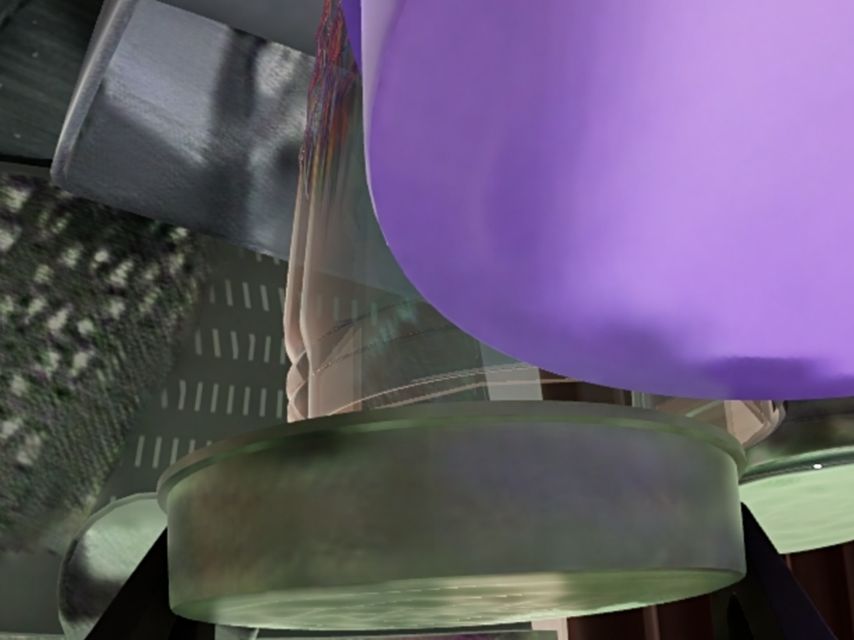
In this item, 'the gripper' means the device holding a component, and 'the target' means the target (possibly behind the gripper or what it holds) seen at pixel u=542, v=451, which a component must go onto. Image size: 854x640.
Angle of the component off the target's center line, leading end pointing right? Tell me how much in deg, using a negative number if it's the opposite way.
-1
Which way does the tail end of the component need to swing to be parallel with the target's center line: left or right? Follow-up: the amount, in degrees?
left, 1°
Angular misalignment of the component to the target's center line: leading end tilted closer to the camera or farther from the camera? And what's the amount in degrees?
farther, 2°
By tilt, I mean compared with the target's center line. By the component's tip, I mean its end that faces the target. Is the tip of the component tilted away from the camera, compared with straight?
Yes
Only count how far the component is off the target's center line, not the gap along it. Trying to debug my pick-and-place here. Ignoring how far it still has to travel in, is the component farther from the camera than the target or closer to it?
Closer
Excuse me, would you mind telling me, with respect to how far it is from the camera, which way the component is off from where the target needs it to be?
Too near the camera
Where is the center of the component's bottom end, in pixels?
[452, 498]
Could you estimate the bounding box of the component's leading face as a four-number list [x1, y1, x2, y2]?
[158, 400, 744, 546]
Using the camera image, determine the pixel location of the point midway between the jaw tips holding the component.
[458, 526]
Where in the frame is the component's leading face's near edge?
[421, 404]
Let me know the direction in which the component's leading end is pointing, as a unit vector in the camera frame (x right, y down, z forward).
[-0.06, -0.95, 0.31]
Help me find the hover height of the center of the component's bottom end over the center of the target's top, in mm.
9.3 mm
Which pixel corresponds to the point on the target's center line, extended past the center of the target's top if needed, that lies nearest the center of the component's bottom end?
[545, 502]
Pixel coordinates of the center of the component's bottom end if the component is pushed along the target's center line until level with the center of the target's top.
[450, 445]
